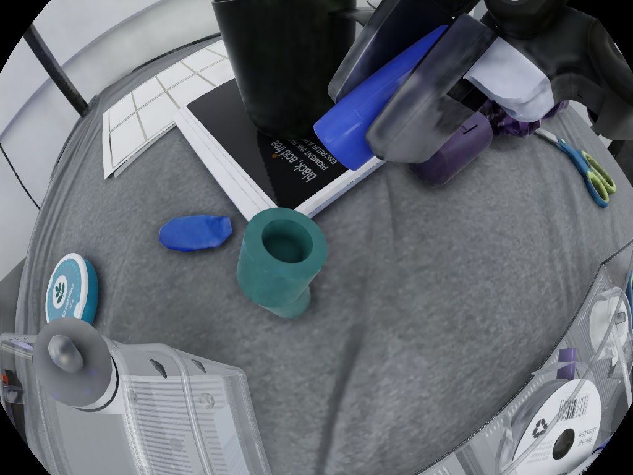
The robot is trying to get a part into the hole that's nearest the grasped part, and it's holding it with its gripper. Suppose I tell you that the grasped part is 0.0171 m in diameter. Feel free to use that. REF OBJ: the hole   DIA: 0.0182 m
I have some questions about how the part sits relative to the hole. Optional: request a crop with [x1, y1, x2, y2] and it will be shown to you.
[160, 30, 450, 320]
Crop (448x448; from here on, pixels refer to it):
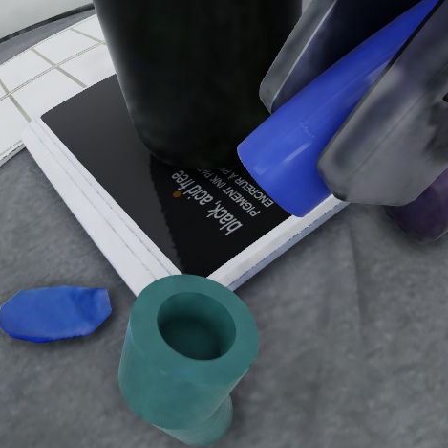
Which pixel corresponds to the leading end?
(271, 181)
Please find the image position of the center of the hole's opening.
(197, 324)
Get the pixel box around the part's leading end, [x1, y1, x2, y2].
[236, 146, 303, 218]
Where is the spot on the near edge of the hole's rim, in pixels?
(182, 355)
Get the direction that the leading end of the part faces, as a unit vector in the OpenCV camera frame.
[-0.70, 0.51, 0.50]
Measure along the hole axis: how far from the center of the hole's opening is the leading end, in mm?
34.3 mm
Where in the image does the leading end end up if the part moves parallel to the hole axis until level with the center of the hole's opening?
(210, 300)
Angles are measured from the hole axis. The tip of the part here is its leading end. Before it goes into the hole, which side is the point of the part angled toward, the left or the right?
It's angled toward the left.
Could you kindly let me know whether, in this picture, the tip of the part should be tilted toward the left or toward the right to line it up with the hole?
The tip should be tilted toward the right.
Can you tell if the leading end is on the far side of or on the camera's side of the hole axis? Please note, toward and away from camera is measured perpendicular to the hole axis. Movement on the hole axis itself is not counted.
far side
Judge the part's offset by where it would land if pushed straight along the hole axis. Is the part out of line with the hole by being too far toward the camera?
No
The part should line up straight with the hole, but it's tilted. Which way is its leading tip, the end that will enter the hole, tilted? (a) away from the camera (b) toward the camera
b
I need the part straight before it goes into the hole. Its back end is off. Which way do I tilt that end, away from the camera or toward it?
Toward the camera.
